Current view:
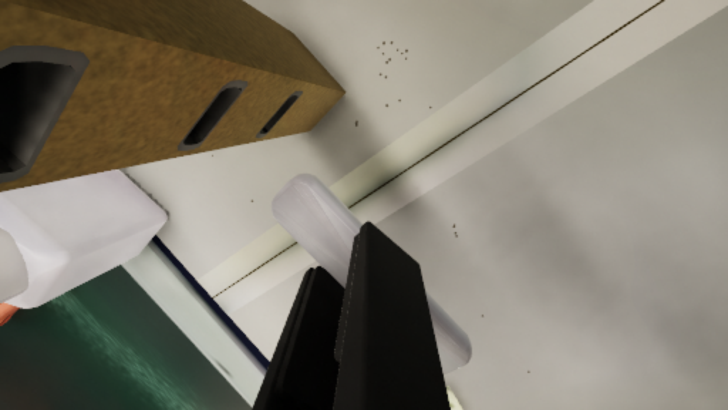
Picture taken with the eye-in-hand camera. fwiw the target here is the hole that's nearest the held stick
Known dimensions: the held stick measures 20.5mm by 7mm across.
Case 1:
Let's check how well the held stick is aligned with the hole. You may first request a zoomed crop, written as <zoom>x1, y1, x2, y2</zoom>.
<zoom>130, 30, 380, 280</zoom>
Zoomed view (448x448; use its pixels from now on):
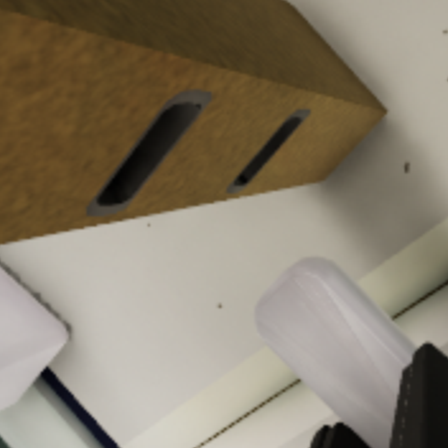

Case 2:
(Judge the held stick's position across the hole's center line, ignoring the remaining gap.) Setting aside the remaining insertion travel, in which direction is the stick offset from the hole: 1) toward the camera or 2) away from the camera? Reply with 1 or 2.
2

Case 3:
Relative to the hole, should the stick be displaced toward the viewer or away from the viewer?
Toward the viewer
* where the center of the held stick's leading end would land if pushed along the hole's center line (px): [172, 173]
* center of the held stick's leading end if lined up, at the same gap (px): [265, 277]
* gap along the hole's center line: 25.5 mm
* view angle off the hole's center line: 67°

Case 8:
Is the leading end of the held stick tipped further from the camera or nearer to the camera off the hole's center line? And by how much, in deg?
1° nearer
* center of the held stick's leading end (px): [276, 279]
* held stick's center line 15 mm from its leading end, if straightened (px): [334, 338]

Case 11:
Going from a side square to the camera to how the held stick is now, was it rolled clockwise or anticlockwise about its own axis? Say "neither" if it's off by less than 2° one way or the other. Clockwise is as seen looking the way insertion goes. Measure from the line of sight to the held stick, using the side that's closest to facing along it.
anticlockwise

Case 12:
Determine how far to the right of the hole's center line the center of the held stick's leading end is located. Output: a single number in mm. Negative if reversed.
1.0

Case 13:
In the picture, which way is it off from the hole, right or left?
right
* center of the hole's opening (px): [147, 156]
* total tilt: 1°
